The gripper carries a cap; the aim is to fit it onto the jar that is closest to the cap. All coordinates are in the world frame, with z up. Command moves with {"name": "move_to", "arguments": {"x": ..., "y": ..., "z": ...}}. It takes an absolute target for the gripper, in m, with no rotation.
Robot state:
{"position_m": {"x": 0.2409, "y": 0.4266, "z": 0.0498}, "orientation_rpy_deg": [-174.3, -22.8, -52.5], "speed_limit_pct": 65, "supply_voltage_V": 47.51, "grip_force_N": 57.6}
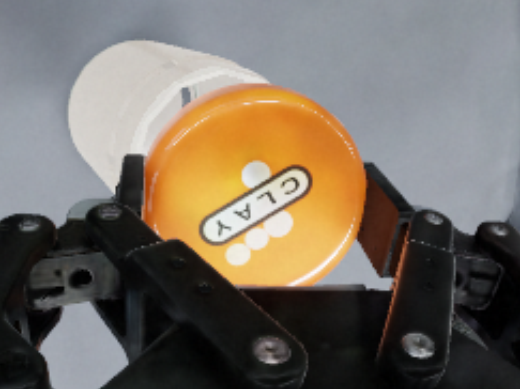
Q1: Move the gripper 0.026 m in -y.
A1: {"name": "move_to", "arguments": {"x": 0.2409, "y": 0.4006, "z": 0.0498}}

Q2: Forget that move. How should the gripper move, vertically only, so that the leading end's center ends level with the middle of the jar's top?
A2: {"name": "move_to", "arguments": {"x": 0.2409, "y": 0.4266, "z": 0.0309}}
